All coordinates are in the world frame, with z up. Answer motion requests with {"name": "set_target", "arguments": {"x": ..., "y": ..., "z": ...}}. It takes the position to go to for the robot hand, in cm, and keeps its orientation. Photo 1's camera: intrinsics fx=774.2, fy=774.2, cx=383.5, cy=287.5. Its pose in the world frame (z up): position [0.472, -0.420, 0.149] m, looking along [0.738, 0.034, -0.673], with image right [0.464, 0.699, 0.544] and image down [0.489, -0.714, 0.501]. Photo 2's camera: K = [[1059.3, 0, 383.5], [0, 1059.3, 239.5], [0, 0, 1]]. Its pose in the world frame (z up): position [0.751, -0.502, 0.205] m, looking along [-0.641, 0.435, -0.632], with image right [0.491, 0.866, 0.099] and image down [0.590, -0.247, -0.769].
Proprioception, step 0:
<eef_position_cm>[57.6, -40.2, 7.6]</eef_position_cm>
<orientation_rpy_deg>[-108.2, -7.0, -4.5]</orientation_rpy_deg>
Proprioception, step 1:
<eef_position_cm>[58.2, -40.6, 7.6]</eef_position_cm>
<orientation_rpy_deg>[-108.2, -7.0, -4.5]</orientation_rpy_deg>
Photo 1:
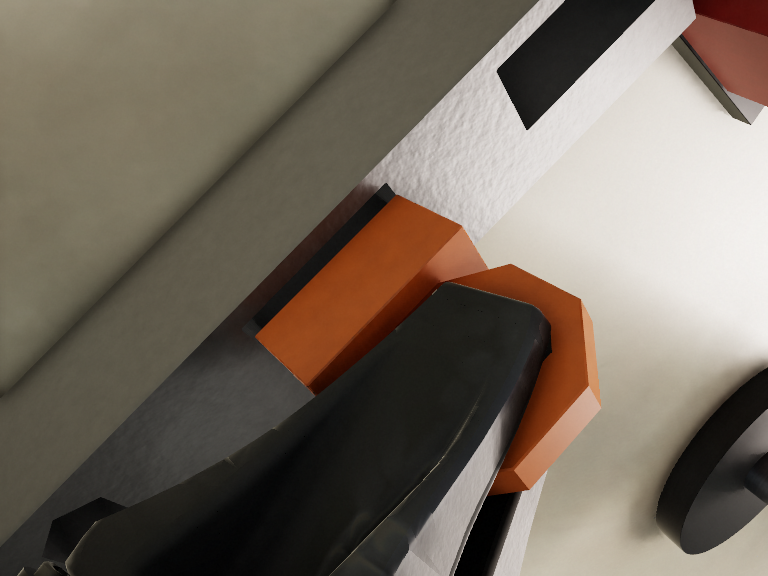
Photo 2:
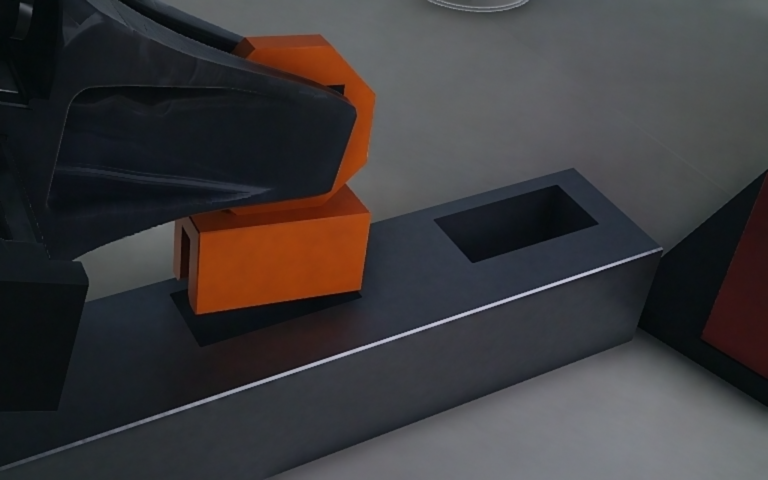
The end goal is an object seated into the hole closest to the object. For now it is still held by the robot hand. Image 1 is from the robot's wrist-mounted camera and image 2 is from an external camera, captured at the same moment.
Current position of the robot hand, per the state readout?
[58.2, -40.6, 7.6]
